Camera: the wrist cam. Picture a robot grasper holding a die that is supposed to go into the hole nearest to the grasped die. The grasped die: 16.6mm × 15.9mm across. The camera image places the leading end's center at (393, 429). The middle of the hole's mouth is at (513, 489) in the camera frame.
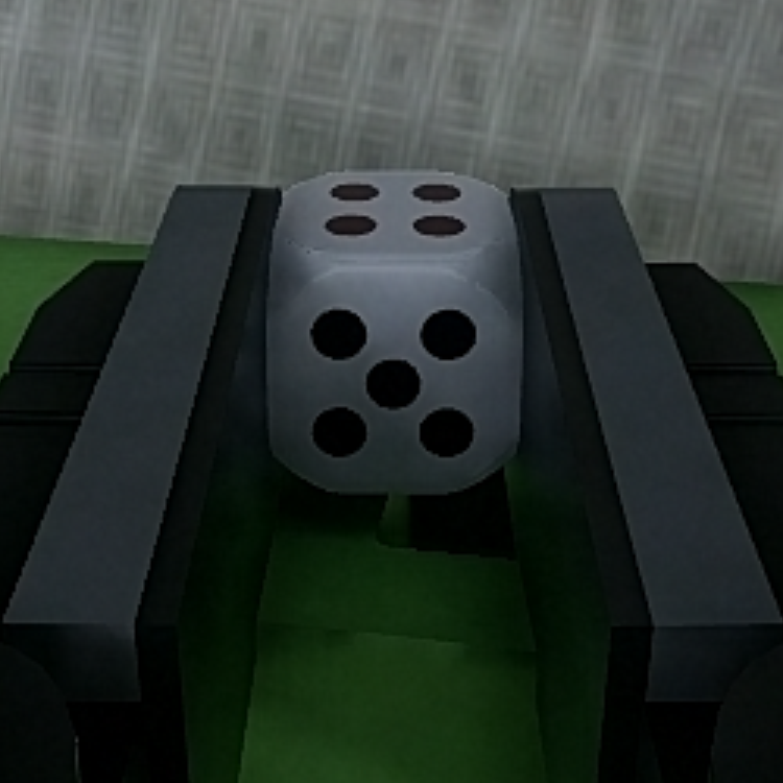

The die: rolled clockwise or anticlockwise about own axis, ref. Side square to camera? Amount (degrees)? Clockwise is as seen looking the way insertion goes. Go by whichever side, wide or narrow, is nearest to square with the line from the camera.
0 degrees
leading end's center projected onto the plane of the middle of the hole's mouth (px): (393, 488)
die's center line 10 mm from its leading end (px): (394, 299)
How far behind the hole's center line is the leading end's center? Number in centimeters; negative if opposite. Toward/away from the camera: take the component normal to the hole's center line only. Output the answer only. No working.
-0.04
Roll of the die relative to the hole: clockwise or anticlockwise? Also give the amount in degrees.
9 degrees anticlockwise
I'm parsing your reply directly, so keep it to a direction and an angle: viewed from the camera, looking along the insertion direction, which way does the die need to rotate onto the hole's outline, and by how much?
clockwise 9°
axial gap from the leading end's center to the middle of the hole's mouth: 0.44 cm
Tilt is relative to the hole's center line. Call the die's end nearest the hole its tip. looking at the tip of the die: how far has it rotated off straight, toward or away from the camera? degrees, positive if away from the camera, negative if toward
+5°
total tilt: 5 degrees
